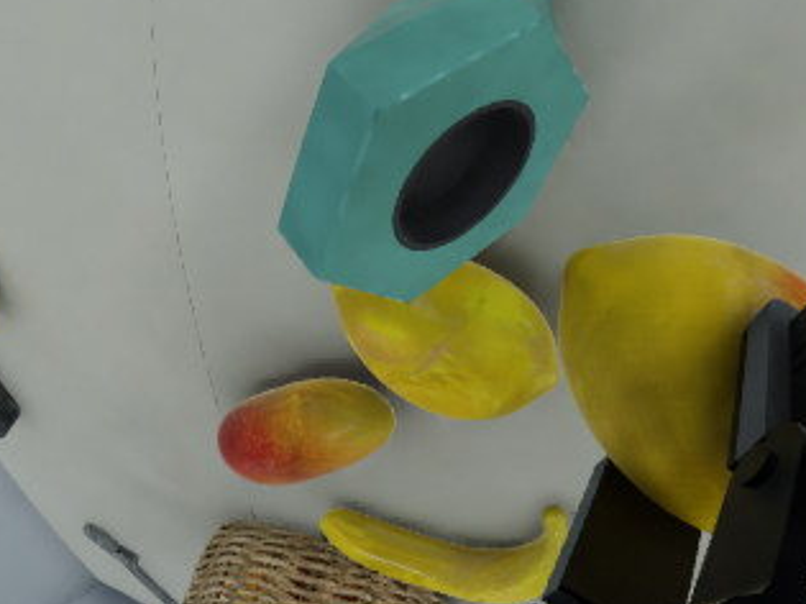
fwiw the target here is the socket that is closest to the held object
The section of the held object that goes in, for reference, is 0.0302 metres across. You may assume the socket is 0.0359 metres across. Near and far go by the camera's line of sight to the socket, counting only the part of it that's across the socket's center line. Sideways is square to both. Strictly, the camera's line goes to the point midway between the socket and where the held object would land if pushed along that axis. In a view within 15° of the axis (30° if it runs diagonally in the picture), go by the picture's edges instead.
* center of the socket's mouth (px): (468,178)
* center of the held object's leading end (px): (570,256)
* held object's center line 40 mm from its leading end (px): (728,391)
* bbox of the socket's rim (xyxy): [400, 107, 529, 244]
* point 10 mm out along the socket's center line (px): (499,208)
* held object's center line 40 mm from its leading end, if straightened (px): (729,393)
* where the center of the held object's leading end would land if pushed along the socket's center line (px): (474,170)
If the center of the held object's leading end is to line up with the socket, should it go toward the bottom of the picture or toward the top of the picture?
down
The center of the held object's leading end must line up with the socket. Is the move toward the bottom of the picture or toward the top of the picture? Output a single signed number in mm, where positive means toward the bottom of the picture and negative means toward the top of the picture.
2.2
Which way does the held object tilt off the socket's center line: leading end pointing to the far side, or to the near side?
near side
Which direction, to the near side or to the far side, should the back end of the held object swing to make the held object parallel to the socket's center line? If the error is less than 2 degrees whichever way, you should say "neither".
near side
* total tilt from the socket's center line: 8 degrees
